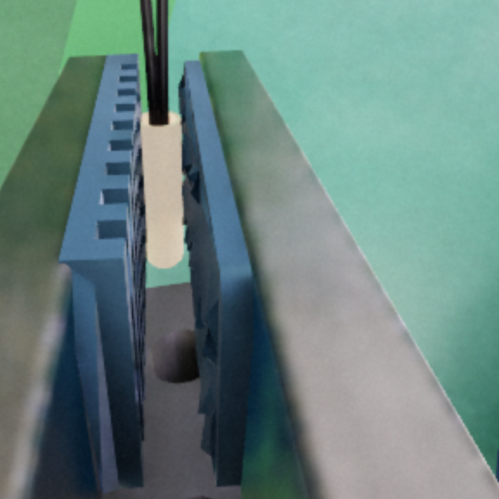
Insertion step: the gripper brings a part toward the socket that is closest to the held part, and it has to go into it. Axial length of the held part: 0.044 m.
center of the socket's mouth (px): (181, 354)
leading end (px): (164, 260)
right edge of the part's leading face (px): (183, 258)
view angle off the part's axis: 52°
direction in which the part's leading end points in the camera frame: [0.03, 0.90, 0.44]
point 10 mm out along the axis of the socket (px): (173, 305)
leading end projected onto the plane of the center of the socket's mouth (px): (181, 359)
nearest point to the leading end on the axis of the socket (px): (164, 256)

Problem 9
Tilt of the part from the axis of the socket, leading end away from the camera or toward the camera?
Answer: away

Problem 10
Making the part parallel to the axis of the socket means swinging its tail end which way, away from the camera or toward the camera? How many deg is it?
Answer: away, 5°

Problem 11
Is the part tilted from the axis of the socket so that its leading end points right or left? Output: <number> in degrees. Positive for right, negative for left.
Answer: -6

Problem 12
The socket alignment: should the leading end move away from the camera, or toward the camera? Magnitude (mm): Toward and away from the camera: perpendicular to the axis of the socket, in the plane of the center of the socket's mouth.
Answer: away, 1.0 mm
